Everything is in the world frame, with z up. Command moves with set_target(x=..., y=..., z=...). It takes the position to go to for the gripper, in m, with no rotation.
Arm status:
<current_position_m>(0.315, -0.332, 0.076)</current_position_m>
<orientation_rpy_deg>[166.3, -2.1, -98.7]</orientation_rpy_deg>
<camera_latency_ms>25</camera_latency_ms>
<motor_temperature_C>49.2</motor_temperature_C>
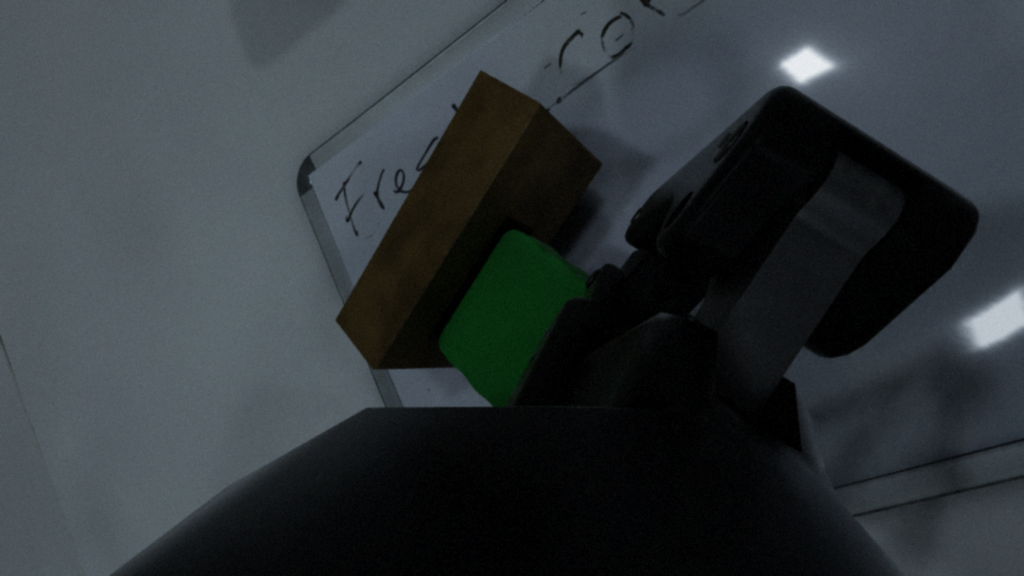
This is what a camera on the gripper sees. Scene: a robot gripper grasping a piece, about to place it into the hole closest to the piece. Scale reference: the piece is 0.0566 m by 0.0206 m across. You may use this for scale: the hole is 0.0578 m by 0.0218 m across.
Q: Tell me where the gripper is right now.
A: (0.315, -0.332, 0.076)
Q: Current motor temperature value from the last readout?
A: 49.2 C
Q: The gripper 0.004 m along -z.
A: set_target(x=0.315, y=-0.332, z=0.072)
